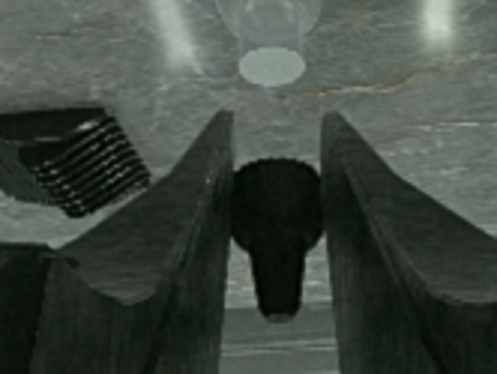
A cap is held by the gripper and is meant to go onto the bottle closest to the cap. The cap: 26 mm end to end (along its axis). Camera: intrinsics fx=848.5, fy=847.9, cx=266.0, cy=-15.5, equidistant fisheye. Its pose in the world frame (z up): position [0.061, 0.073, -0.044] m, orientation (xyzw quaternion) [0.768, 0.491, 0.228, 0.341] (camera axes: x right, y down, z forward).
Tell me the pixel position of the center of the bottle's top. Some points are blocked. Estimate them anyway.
(271, 67)

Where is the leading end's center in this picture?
(275, 178)

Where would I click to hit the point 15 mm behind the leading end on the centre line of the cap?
(277, 258)

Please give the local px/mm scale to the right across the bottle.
5.7

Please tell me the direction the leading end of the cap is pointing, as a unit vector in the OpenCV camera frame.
[-0.02, -0.75, 0.66]

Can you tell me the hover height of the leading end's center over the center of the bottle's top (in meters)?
0.0183 m

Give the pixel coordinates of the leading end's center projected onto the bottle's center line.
(273, 157)

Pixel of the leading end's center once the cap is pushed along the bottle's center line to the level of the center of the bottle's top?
(273, 90)

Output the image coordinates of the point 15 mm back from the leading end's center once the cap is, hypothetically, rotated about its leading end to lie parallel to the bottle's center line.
(277, 258)

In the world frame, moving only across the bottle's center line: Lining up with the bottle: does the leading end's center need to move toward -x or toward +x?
-x

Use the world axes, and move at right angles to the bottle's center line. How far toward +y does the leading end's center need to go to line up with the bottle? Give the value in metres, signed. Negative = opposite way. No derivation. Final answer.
0.0027

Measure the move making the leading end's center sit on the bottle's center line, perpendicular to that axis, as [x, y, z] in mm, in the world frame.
[-6.9, 2.7, 0.0]

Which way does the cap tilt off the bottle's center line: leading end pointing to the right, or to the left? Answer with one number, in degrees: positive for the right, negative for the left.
0

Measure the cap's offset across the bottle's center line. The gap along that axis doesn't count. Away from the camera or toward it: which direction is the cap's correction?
Toward the camera.

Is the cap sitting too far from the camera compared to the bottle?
Yes

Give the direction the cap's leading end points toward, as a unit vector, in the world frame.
[0.00, 0.00, -1.00]

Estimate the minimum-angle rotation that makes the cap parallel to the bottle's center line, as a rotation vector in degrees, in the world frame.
[0, 0, 0]
